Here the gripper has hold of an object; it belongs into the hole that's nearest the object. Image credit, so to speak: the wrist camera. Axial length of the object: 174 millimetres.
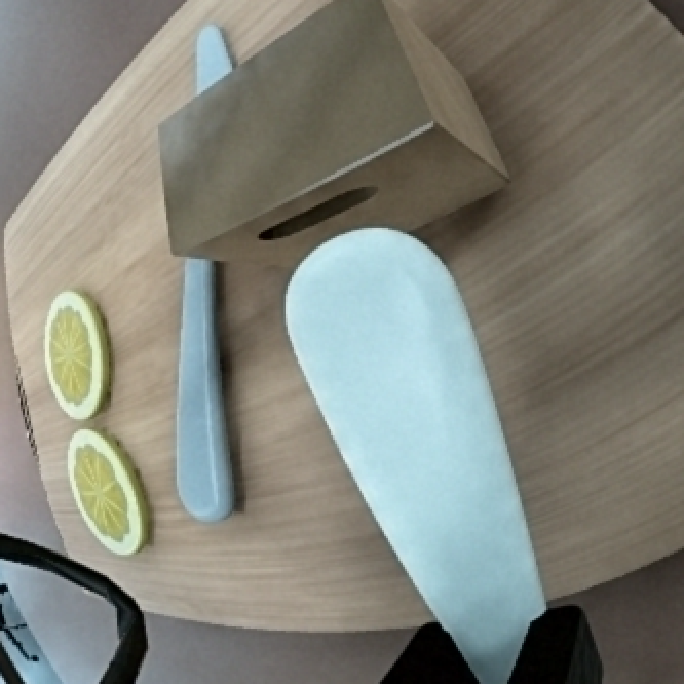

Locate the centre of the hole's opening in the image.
(315,215)
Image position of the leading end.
(337,236)
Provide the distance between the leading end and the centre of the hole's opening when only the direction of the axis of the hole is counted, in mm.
9.1 mm
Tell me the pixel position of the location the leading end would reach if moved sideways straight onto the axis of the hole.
(328,266)
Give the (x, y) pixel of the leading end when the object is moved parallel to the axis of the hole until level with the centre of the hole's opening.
(320,174)
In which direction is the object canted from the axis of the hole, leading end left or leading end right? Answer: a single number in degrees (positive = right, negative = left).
-4.2
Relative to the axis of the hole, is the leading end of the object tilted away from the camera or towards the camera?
towards
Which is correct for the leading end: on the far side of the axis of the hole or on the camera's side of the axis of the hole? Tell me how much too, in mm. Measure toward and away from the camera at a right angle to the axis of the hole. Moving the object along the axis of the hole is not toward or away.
camera's side, 17.3 mm
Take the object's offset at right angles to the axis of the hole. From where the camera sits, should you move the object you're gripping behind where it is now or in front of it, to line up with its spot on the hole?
Behind
